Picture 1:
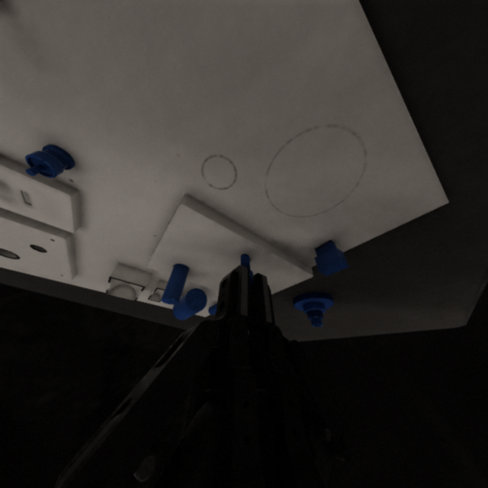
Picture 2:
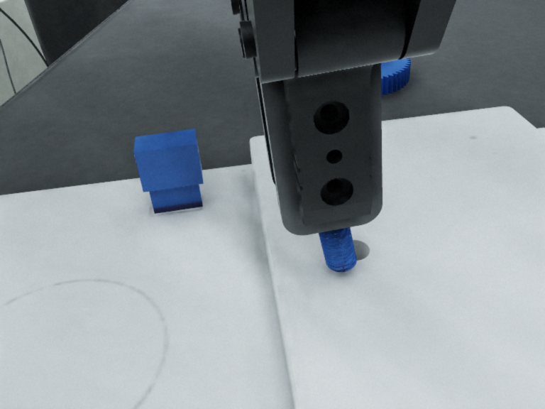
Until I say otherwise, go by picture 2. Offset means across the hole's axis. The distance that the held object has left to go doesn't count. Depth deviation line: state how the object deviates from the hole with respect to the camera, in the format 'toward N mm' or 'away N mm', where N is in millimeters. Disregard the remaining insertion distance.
toward 7.1 mm
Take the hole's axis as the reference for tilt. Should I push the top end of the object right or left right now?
Right
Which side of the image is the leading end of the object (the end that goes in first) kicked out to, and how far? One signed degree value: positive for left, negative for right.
-10°
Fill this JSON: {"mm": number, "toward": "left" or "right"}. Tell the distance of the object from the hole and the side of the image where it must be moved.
{"mm": 3.1, "toward": "right"}
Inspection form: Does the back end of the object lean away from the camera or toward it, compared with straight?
The back end leans 6° toward the camera.
